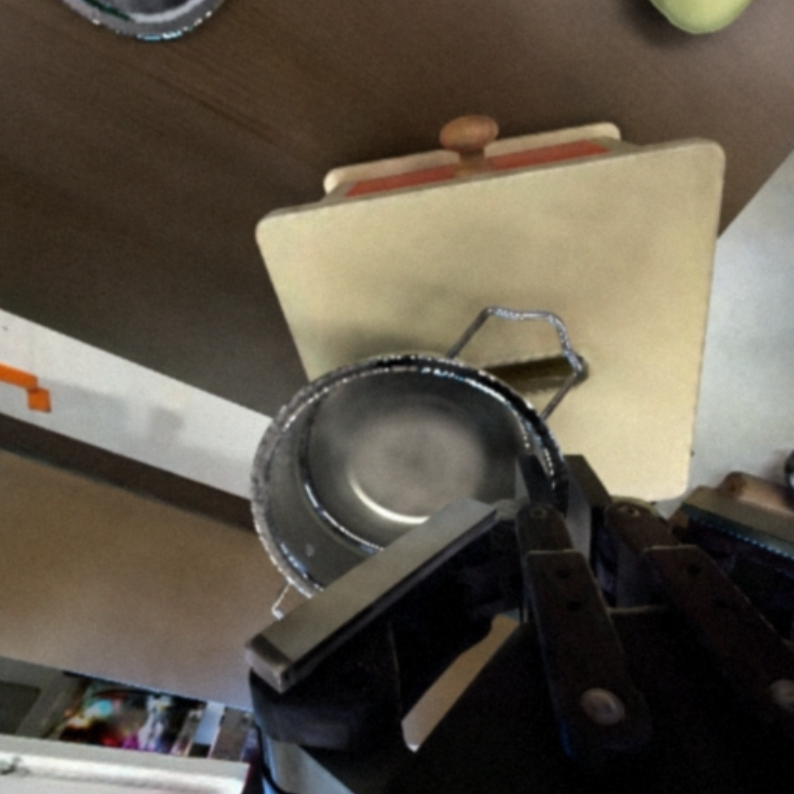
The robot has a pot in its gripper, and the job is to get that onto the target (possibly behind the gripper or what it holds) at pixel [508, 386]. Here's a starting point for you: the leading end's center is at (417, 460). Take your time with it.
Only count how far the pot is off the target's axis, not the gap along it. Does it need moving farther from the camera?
No.

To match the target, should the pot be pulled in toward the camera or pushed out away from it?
Pulled in

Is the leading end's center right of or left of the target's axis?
left

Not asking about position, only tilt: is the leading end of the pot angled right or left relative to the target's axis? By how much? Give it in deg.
0 deg

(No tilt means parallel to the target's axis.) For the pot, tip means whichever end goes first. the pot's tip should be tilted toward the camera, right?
yes
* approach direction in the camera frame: [-0.03, -0.52, 0.85]
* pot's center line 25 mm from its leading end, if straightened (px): (413, 512)
